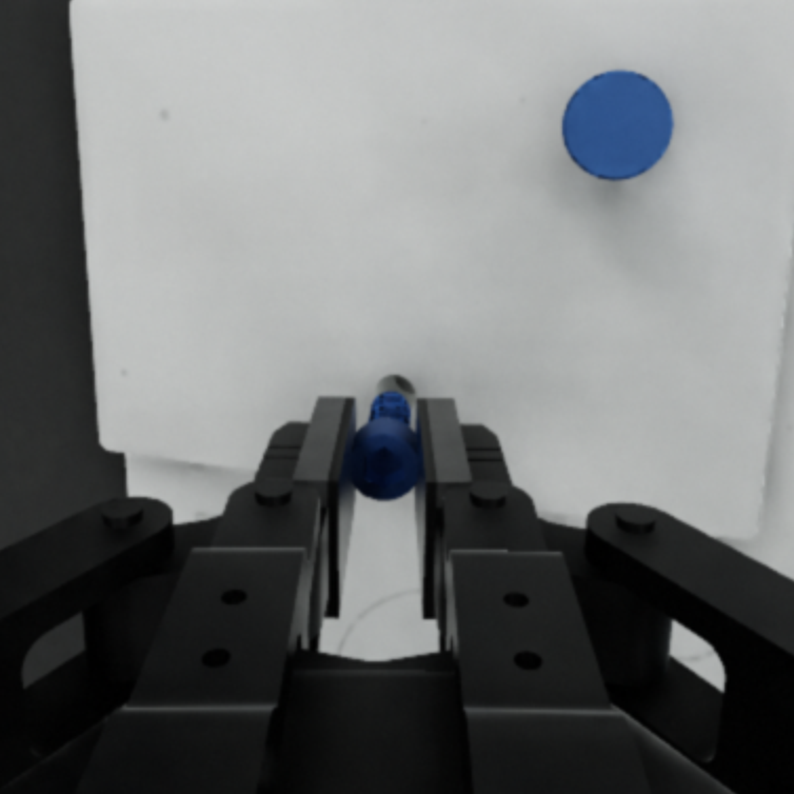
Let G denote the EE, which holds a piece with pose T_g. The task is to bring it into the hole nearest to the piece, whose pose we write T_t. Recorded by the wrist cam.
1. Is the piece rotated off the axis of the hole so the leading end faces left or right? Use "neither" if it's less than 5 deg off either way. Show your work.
Leading end at (390, 409)
20 mm back along its center line: (386, 449)
If it were straight, that would be at (359, 446)
The difference has a component of 25.7 px right
At about 5.24 px/mm, that's 25.7 / 5.24 = 4.9 mm
Its rear end leans asin(4.9 / 20) = 14° that way, so its leading end points left
Answer: Left
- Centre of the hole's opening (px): (395, 395)
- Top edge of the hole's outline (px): (395, 375)
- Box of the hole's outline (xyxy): [375, 375, 415, 415]
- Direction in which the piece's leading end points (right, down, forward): [0.02, -0.23, 0.97]
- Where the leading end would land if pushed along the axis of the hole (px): (402, 395)
